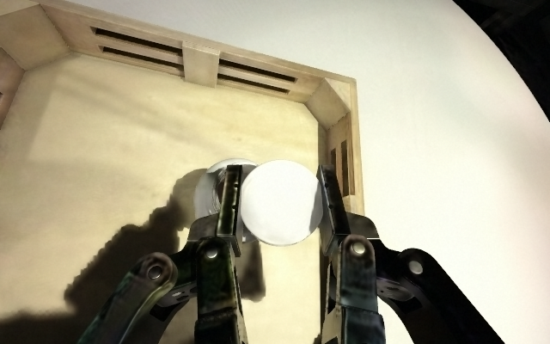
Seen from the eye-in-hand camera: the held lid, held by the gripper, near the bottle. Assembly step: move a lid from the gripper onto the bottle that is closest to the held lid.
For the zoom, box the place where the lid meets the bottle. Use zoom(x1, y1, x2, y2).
zoom(180, 120, 360, 300)
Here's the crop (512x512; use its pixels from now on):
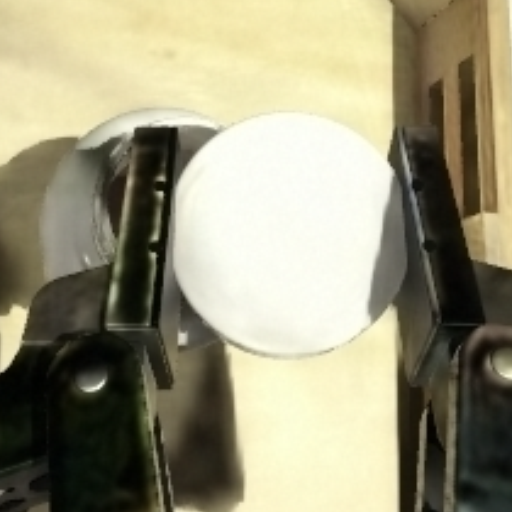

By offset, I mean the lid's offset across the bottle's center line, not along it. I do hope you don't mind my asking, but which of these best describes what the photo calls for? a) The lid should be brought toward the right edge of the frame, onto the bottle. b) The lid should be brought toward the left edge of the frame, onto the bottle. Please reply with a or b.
b

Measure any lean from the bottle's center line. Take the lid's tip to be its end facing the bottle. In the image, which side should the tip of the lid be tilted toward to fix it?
Left

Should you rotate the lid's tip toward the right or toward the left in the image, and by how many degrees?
Toward the left, 16°

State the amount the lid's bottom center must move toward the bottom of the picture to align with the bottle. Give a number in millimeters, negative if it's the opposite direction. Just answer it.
-8

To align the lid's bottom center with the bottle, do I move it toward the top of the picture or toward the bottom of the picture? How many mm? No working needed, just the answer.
8 mm up

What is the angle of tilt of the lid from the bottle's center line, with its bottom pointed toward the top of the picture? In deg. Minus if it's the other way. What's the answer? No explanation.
-2

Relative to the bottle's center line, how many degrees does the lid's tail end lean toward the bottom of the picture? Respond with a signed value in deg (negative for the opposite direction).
-2

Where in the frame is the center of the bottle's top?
[191, 202]

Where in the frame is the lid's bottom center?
[286, 239]

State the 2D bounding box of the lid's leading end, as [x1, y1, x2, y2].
[171, 131, 400, 359]

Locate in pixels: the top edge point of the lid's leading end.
[285, 131]

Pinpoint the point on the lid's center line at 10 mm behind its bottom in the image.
[289, 227]

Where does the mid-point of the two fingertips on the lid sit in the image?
[284, 157]

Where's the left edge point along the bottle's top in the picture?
[98, 196]

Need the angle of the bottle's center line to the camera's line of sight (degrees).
15

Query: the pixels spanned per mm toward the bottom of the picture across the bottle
5.1

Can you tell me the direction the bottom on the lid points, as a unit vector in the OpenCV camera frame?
[-0.02, 0.32, 0.95]

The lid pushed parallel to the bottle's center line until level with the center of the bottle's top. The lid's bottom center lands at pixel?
[263, 249]
